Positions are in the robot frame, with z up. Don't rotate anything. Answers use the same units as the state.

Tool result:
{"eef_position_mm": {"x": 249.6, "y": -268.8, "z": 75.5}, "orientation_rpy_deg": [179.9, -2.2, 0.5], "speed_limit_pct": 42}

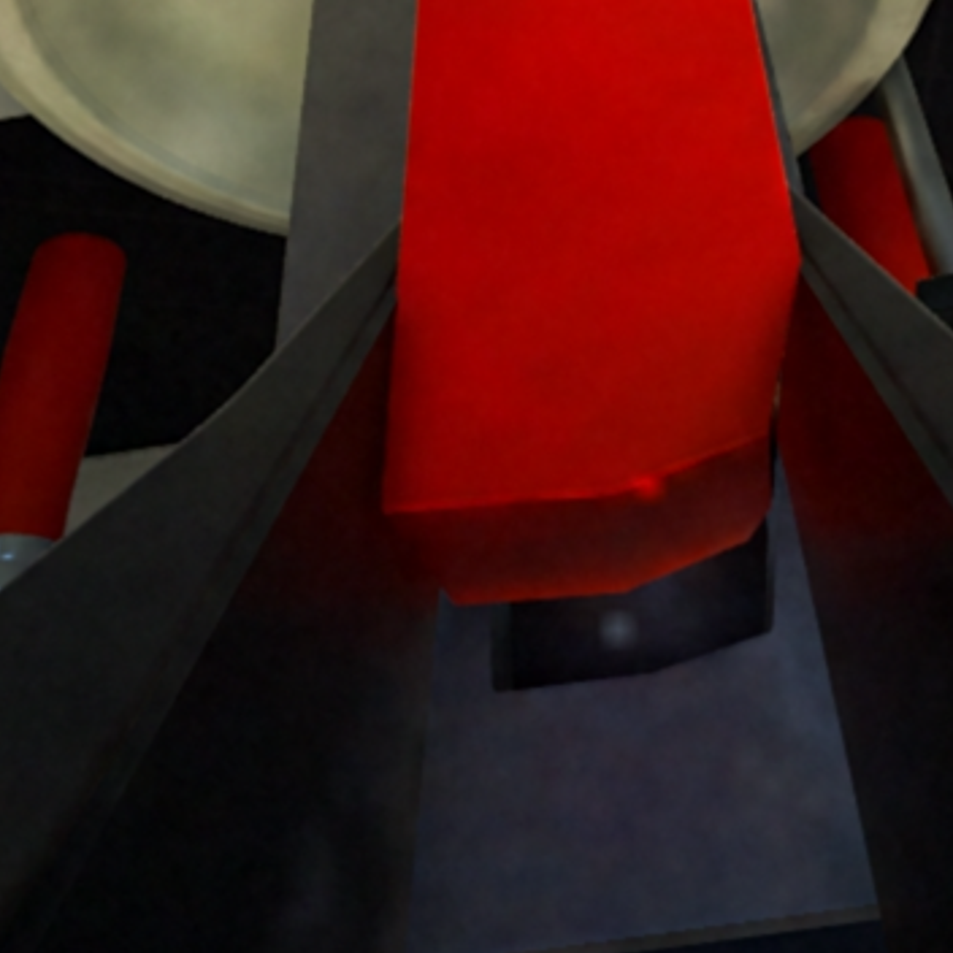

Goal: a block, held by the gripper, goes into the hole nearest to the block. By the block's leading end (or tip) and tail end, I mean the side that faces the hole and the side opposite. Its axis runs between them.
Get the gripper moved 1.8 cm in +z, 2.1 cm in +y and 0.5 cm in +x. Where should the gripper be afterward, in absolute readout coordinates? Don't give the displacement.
{"x": 254.6, "y": -247.8, "z": 93.5}
